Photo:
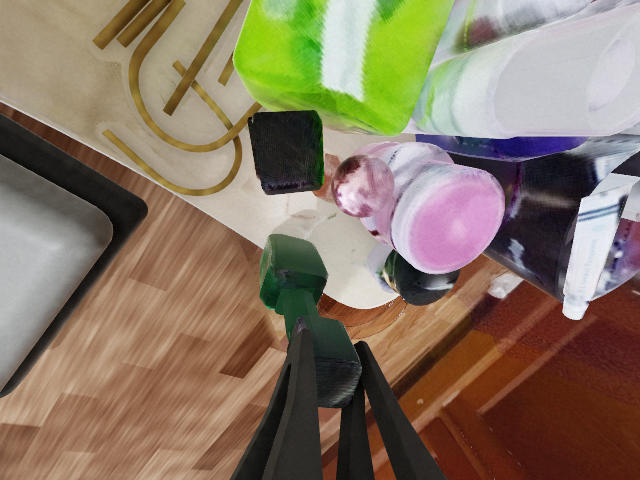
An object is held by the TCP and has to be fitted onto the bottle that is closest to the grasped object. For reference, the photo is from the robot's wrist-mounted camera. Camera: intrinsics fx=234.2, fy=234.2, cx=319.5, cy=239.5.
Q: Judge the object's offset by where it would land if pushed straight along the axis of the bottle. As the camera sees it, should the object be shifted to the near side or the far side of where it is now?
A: the far side
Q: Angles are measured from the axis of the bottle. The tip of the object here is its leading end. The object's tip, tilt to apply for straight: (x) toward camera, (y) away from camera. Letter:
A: x
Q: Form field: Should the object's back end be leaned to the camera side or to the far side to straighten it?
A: The back end should be leaned 13° to the far side.
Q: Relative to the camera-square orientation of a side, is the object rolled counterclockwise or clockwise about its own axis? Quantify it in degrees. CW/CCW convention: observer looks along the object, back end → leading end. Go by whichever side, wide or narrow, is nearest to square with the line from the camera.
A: clockwise, 31°
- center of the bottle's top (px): [305, 333]
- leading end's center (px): [316, 339]
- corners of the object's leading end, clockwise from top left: [298, 312], [347, 321], [332, 363], [284, 357]
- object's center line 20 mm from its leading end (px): [323, 364]
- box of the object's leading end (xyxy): [284, 312, 347, 363]
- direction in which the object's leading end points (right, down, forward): [-0.20, -0.22, 0.96]
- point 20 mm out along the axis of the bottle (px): [311, 361]
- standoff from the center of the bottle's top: 9.4 mm
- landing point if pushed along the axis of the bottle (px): [312, 327]
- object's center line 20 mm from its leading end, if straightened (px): [324, 370]
